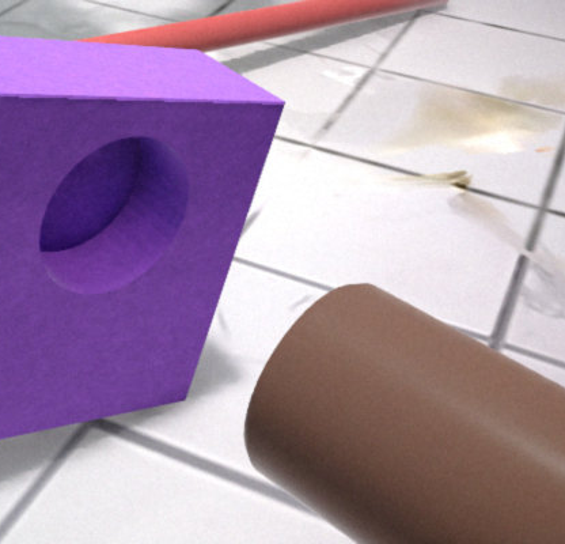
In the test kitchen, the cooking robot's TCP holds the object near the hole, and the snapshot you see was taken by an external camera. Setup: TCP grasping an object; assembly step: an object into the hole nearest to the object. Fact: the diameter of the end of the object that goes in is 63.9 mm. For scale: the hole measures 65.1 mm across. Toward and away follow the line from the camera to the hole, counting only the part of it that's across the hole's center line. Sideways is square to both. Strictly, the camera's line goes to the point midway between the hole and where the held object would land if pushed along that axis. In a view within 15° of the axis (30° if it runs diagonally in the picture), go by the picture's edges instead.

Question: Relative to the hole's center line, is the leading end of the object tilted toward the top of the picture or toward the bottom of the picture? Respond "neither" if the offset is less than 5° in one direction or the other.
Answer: Down

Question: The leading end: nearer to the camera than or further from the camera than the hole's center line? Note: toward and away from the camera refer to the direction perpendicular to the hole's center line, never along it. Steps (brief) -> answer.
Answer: Leading end at [311, 375], hole at [117, 218]
Gap along the axis ≈ 106.6 mm
Pushed straight in, it lands at [115, 208]
Its miss has a component of 7.8 px nearer to the camera
Scale that way ≈ 1.92 px/mm
Offset = 7.8 / 1.92 = 4.1 mm
=> Nearer

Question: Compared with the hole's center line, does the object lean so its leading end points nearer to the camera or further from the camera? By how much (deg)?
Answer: Nearer, 6°
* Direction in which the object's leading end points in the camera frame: [-0.70, -0.44, 0.57]
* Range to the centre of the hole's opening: 36.5 cm
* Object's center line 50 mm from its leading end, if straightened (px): [440, 485]
